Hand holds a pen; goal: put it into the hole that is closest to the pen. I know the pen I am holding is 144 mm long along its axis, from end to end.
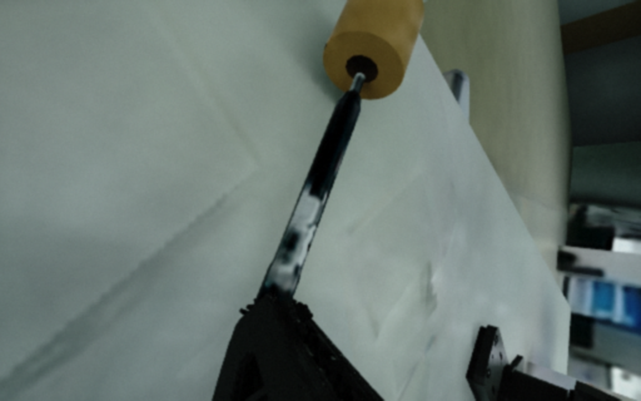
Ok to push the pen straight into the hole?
Yes. It's lined up and straight, so push it straight in.
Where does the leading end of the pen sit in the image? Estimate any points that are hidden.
x=360, y=77
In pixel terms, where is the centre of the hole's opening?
x=361, y=69
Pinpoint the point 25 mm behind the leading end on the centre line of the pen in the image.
x=342, y=123
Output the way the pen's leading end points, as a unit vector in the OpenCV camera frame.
[0.33, -0.89, 0.32]
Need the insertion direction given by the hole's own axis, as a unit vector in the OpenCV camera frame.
[0.35, -0.89, 0.31]
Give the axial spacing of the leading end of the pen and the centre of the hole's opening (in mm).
2.3
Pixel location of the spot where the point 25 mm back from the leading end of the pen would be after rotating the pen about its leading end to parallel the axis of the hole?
x=341, y=123
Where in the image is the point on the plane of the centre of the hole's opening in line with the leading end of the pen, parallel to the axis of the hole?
x=361, y=73
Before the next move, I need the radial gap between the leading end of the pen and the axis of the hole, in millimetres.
1.8
